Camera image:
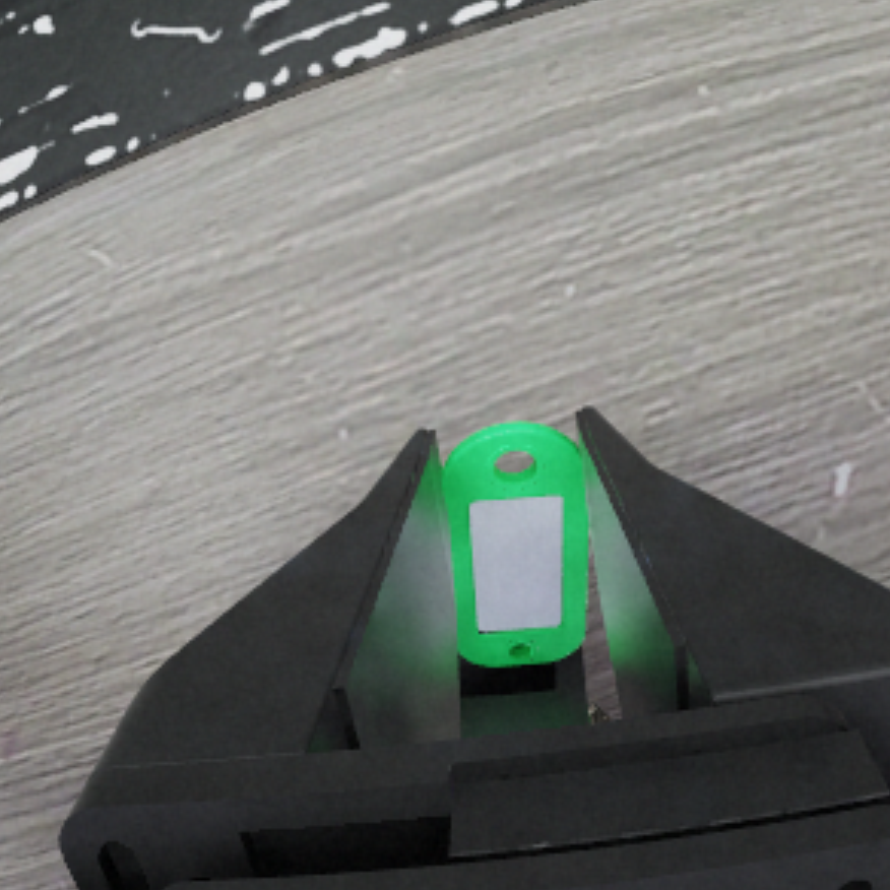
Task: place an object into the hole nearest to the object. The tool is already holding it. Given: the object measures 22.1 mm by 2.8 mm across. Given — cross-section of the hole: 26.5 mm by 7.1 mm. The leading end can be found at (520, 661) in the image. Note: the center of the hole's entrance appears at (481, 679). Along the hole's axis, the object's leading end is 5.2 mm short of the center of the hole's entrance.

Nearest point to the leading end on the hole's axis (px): (480, 661)
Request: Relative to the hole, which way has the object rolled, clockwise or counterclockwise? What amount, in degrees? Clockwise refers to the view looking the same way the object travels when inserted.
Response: Counterclockwise, 2.6°
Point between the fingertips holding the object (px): (516, 456)
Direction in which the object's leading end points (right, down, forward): [0.03, 0.75, 0.66]
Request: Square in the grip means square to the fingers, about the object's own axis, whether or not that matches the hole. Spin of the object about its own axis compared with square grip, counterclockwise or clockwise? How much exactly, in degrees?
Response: Counterclockwise, 1.8°
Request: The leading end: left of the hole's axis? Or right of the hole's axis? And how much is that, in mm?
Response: Right, 7 mm
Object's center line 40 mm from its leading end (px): (515, 479)
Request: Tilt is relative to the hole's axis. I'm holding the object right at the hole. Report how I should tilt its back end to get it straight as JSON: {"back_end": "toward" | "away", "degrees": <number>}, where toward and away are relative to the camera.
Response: {"back_end": "toward", "degrees": 2.0}
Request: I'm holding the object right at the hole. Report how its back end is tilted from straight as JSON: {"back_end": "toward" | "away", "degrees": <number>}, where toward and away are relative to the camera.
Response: {"back_end": "away", "degrees": 2.0}
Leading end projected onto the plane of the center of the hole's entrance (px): (520, 679)
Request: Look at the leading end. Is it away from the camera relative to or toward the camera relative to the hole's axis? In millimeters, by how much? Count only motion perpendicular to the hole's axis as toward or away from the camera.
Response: 0 mm
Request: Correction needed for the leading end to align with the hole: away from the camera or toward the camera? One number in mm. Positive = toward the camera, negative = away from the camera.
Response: 0
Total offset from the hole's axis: 7 mm
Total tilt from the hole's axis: 2.0°
